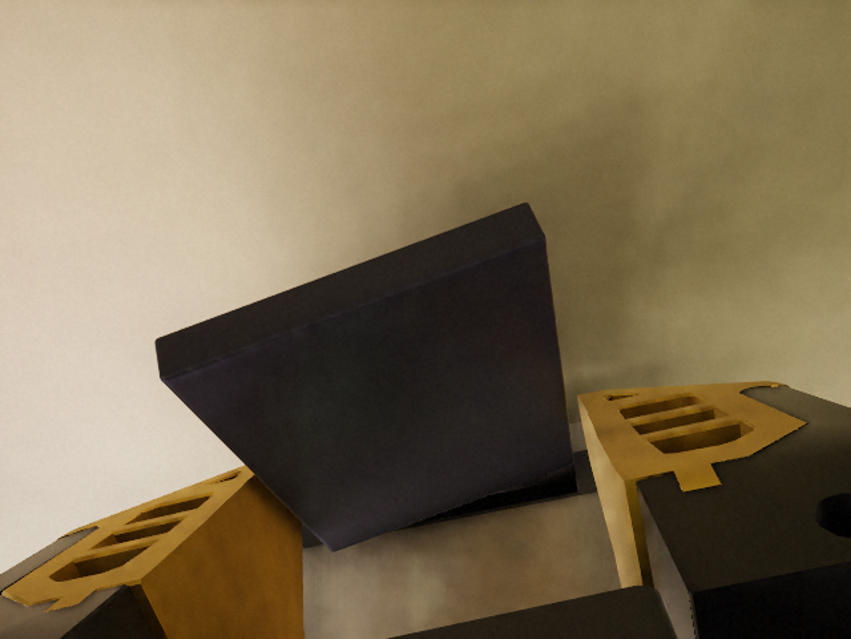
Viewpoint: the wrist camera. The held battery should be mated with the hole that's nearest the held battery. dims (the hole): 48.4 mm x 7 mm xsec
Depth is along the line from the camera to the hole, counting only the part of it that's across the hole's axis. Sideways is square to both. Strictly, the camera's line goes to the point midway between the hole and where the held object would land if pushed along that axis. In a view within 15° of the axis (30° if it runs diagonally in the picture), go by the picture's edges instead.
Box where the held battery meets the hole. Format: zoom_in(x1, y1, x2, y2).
zoom_in(180, 129, 690, 639)
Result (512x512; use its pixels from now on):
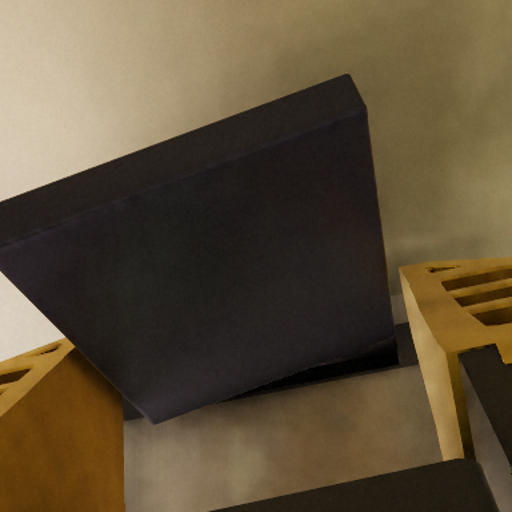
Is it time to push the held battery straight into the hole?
No. Roll the held battery 10° clockwise, as seen from its back end. Then push it straight in.
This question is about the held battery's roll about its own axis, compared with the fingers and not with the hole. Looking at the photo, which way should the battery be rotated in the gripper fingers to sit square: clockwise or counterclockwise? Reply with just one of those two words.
clockwise
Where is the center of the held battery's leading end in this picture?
[269, 366]
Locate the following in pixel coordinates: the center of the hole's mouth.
[270, 371]
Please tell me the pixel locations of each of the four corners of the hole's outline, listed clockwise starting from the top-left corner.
[145, 377], [393, 328], [401, 363], [147, 413]
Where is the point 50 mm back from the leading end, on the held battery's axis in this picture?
[208, 242]
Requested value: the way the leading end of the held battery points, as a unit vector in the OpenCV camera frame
[0.19, 0.51, 0.84]
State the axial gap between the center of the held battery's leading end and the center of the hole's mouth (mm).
2.9 mm
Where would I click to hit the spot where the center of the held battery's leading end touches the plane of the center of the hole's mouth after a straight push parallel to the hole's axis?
[272, 371]
